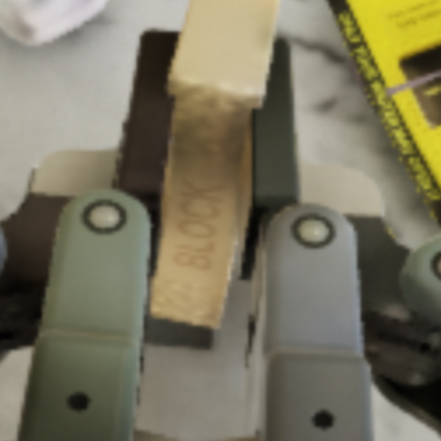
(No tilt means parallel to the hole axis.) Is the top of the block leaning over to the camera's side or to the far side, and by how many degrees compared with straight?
To the far side, 7 degrees.
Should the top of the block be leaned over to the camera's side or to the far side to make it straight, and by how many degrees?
To the camera's side, 7 degrees.
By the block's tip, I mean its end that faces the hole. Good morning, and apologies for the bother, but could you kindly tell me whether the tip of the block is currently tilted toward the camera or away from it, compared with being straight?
Toward
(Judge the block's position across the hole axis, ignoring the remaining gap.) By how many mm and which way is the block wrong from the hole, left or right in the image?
3.1 mm right
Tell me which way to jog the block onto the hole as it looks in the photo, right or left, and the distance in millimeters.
Left, 3.1 millimeters
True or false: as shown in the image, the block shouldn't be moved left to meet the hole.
False
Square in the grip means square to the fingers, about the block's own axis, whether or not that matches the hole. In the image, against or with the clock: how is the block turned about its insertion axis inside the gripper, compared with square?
with the clock
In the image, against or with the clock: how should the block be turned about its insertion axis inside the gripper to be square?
against the clock
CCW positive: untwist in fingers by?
+8°
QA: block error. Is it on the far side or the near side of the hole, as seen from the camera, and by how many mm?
Near side, 4.2 mm
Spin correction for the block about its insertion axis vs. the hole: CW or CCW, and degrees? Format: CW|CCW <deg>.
CCW 7
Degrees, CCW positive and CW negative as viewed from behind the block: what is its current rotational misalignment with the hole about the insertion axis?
-7°
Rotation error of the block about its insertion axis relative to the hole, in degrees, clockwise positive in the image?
+7
